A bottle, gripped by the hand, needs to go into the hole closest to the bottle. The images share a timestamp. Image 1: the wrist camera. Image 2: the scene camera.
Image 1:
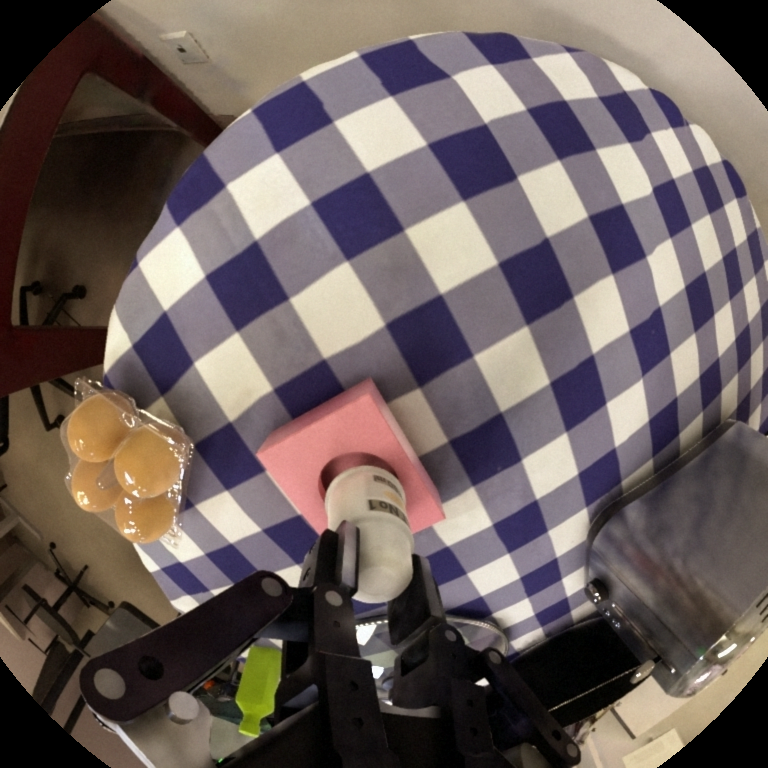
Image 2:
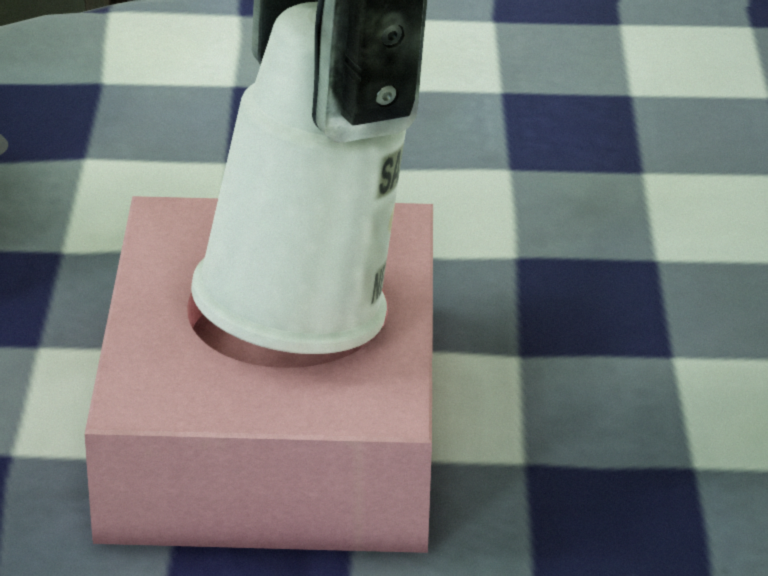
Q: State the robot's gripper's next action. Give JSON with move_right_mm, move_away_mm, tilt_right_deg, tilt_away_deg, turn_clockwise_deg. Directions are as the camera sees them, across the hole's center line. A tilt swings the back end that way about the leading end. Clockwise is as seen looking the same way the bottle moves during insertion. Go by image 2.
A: {"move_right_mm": -0.1, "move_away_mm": 7.1, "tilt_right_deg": -10, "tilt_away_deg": -6, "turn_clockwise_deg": 0}
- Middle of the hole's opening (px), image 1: (358, 487)
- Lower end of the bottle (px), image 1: (365, 502)
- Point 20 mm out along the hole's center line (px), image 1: (356, 508)
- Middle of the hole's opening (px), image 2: (287, 306)
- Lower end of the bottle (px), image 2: (288, 303)
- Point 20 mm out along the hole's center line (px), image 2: (287, 236)
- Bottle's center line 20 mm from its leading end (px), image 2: (302, 227)
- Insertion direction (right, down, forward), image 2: [-0.02, 0.81, 0.58]
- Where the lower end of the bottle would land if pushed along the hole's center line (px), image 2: (288, 324)
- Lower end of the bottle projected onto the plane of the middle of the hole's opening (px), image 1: (365, 496)
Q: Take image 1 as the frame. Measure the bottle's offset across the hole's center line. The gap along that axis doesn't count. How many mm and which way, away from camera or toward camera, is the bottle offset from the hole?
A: 5.6 mm away from the camera.
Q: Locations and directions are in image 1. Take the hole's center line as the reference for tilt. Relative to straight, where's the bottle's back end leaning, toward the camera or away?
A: It's leaning toward the camera.
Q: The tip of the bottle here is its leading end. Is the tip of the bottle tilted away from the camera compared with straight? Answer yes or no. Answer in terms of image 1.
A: yes
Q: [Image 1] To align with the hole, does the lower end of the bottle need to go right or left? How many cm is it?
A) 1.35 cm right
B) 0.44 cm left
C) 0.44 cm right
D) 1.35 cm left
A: B
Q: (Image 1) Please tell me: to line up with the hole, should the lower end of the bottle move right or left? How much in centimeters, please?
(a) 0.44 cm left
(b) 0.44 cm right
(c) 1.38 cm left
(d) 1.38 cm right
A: a
